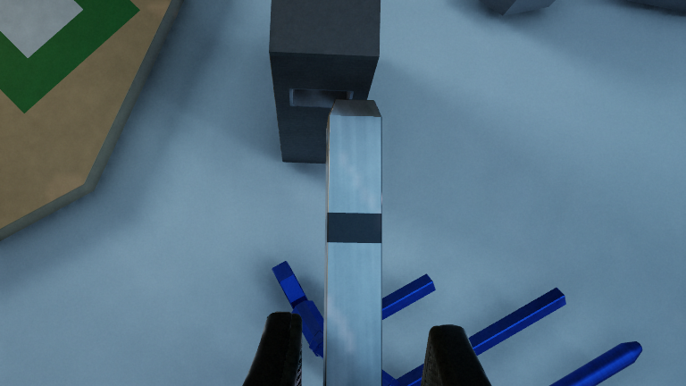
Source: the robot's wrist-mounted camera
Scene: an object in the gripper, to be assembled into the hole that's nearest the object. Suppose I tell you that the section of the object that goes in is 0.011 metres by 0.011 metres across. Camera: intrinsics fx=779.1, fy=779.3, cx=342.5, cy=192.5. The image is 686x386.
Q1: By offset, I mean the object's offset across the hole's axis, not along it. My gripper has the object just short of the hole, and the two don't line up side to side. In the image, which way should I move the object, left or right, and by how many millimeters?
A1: Left, 7 mm
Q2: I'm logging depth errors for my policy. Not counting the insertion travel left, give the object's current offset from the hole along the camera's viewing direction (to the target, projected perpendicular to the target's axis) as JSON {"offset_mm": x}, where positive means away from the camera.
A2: {"offset_mm": -9}
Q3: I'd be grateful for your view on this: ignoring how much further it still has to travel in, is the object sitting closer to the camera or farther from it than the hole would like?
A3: closer
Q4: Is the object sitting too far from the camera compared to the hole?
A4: No
